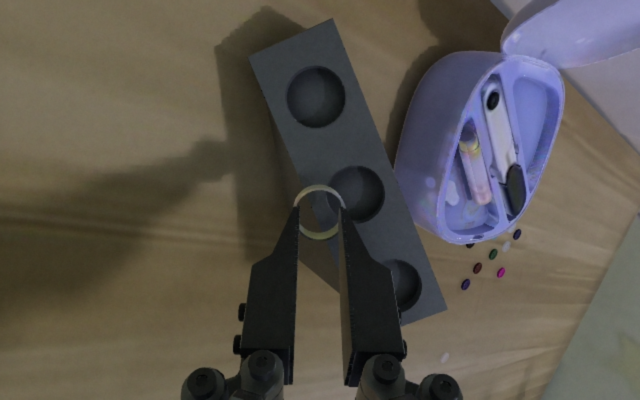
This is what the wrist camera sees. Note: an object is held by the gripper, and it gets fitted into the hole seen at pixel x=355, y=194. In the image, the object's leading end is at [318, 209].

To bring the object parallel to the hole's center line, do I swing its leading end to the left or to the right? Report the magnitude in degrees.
right, 4.5°
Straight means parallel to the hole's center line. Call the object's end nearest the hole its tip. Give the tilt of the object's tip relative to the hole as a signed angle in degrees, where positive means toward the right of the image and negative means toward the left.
-4.5°
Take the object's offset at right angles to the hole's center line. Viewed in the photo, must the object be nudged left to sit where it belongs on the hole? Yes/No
No
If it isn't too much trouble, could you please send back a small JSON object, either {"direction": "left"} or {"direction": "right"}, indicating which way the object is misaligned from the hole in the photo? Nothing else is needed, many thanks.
{"direction": "left"}
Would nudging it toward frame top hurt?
No
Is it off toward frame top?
No
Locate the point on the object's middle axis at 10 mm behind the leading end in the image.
[319, 214]
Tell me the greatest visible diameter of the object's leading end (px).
51 px
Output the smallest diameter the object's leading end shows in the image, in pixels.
50 px
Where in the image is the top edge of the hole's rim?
[355, 165]
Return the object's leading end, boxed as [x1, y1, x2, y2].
[293, 184, 343, 234]
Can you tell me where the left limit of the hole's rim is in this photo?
[325, 194]
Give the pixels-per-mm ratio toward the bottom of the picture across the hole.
2.5
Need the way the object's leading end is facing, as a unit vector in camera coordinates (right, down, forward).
[-0.04, -0.14, 0.99]
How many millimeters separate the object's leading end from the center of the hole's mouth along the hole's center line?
Can't tell exactly from nearly end-on: probably 0 to 16 mm. A side view would help.
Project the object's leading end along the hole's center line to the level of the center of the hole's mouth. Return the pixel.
[319, 205]
